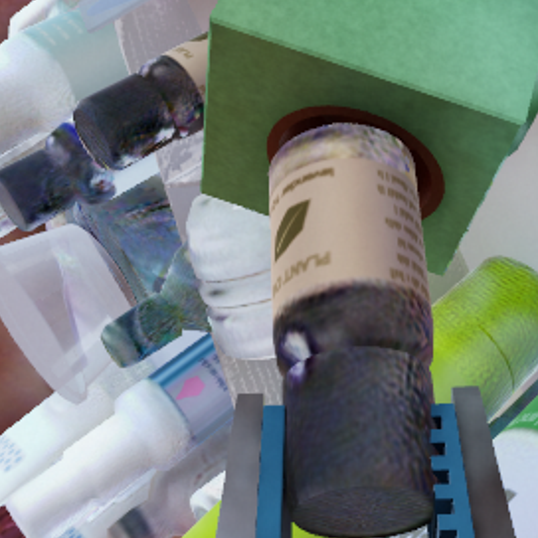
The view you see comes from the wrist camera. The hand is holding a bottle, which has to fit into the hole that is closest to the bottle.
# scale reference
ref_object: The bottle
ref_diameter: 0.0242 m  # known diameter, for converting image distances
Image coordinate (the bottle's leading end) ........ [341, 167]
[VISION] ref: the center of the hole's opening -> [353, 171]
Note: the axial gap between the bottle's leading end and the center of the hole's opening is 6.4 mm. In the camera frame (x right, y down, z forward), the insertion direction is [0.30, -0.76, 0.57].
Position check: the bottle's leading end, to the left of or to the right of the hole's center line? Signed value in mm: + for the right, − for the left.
-2.2

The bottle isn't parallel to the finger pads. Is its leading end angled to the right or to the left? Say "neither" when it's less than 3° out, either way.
neither

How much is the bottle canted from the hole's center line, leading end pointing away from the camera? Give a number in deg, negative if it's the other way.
7

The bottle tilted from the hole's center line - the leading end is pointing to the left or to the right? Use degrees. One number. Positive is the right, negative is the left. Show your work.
Leading end at [341, 167]
50 mm back along its center line: [361, 453]
If it were straight, that would be at [236, 445]
The difference has a component of 119.1 px to the right
At about 7.52 px/mm, that's 119.1 / 7.52 = 15.8 mm
Its rear end leans asin(15.8 / 50) = 18° that way, so its leading end points to the left
=> -18

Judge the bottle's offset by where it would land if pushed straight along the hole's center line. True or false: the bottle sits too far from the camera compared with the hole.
False
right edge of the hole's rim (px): [428, 199]
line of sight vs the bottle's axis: 49°
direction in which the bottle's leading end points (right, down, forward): [-0.04, -0.77, 0.64]
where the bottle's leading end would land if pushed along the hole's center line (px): [351, 140]
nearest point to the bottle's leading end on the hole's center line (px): [343, 198]
